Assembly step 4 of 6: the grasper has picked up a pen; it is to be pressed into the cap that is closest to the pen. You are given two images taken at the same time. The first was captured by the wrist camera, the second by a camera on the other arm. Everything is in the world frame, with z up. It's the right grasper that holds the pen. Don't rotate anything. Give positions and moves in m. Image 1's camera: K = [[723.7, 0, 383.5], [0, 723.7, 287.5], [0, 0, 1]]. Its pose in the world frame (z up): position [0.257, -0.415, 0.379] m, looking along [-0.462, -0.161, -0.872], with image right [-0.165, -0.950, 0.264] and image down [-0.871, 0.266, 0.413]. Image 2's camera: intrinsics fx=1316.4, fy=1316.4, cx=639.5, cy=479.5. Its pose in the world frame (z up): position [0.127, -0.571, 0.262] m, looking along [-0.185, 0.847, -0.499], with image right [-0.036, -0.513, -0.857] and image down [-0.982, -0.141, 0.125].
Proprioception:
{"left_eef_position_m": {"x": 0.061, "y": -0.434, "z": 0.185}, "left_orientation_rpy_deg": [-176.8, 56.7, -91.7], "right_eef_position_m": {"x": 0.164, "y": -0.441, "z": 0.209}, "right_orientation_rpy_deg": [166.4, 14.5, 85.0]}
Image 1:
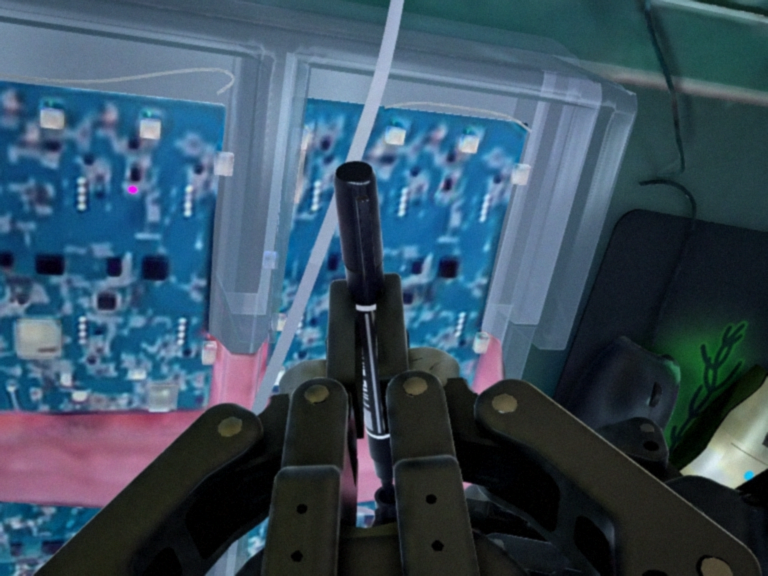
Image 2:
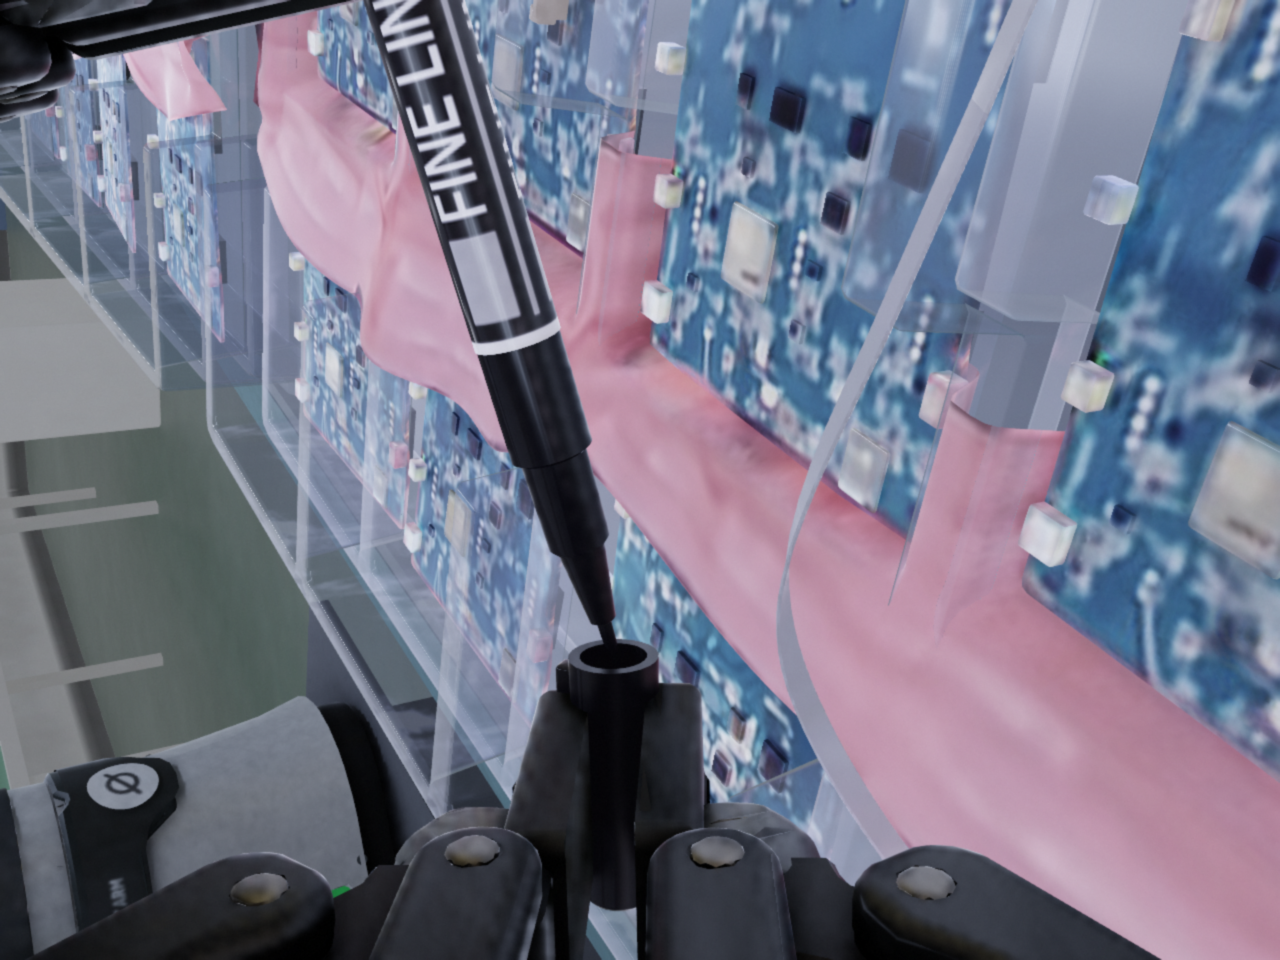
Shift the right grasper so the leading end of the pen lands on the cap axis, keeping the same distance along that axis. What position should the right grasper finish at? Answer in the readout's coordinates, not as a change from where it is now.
{"x": 0.164, "y": -0.441, "z": 0.209}

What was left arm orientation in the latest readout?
[-176.8, 56.7, -91.7]
